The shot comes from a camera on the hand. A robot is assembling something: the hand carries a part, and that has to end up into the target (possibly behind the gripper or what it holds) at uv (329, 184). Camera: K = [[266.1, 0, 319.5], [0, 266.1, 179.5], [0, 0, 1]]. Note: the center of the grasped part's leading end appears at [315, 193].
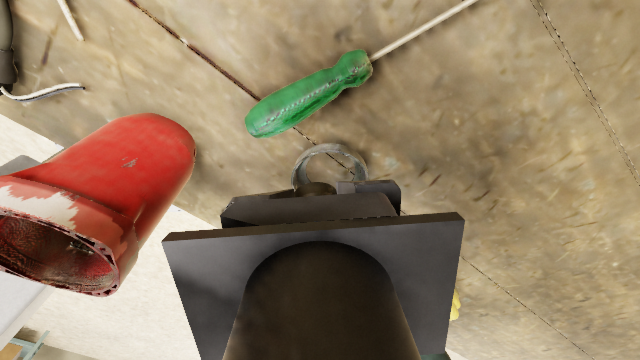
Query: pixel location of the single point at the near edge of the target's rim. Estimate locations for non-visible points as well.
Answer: [332, 152]
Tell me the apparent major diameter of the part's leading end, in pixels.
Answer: 43 px
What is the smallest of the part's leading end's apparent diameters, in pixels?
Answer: 23 px
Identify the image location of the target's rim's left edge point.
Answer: [293, 181]
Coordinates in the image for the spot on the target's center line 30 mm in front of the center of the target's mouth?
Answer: [328, 210]
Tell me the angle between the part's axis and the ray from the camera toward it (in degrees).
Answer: 58.1°
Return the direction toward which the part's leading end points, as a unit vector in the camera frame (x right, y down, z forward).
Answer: [-0.06, -0.82, 0.57]
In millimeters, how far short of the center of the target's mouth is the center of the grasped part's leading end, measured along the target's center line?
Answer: 17.6 mm
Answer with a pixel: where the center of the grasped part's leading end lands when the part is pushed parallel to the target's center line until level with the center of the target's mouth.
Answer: [317, 179]
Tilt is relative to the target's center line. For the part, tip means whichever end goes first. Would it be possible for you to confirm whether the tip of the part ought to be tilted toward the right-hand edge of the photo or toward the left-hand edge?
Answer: It ought to be tilted toward the right-hand edge.
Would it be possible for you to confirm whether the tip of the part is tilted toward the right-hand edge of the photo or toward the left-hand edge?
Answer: It is tilted toward the left-hand edge.
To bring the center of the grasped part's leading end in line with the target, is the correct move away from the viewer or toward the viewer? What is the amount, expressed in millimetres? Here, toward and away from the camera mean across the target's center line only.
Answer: away, 4.1 mm
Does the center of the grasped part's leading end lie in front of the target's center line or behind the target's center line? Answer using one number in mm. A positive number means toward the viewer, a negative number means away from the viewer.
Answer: 4.1
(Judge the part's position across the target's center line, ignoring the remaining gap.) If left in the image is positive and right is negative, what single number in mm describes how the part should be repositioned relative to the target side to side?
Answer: -10.5 mm
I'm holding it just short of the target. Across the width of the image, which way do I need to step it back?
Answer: To the right.
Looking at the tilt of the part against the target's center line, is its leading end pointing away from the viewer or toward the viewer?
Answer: toward
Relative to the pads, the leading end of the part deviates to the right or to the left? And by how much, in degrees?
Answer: Hard to tell from this view: probably between 38.0° left and 52.0° right. A closer look or another angle would help.
